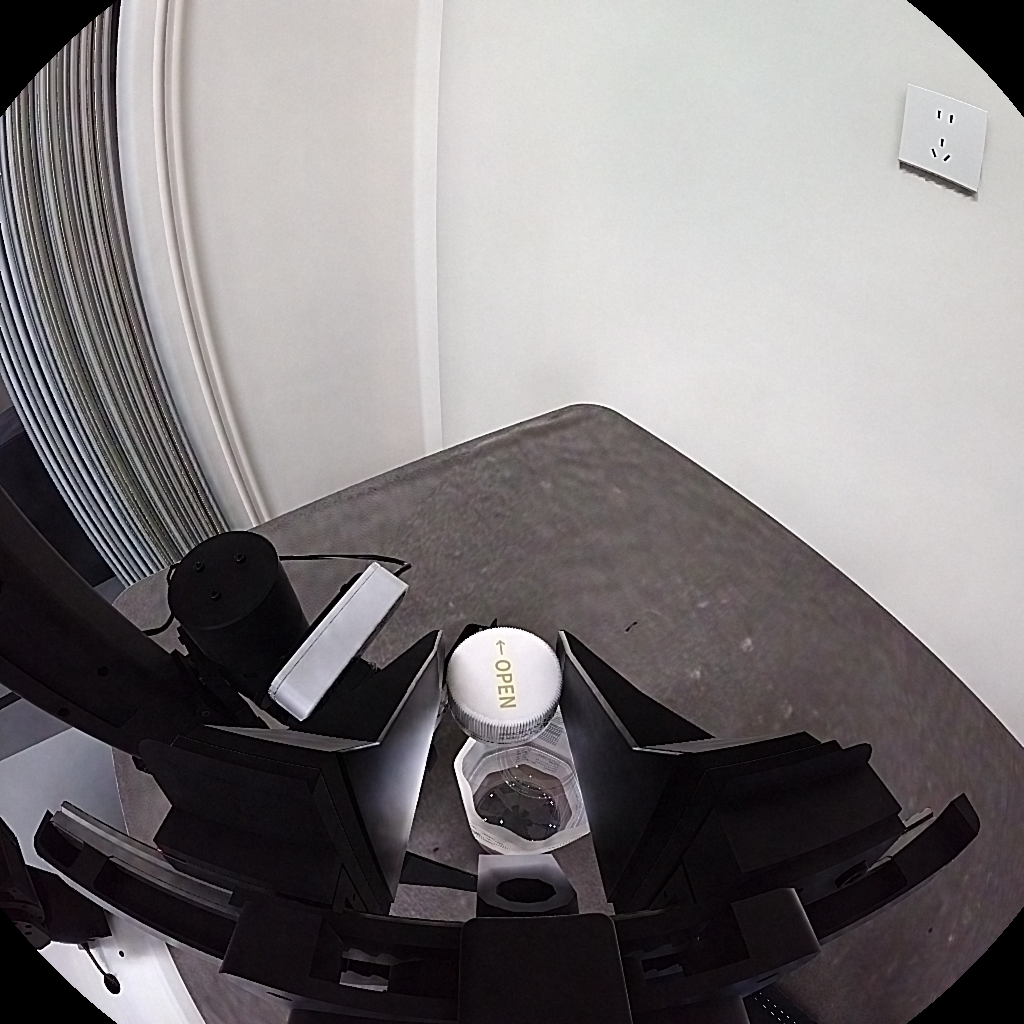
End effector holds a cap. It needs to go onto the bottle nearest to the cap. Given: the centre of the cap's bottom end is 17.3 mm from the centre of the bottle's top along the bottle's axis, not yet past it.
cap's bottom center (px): (502, 698)
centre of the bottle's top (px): (547, 742)
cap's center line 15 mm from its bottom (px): (505, 672)
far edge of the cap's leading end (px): (512, 655)
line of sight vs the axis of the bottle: 18°
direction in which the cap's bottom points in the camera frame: [-0.06, 0.77, 0.64]
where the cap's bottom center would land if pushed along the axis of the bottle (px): (501, 719)
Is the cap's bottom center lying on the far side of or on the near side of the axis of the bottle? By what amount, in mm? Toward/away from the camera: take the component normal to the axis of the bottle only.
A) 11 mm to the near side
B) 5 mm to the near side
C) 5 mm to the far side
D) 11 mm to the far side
C
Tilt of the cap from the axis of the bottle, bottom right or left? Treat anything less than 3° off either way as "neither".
neither
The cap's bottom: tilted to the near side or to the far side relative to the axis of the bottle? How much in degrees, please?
near side, 4°
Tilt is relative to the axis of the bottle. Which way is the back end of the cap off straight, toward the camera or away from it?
Away from the camera, by 4°.
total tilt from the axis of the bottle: 4°
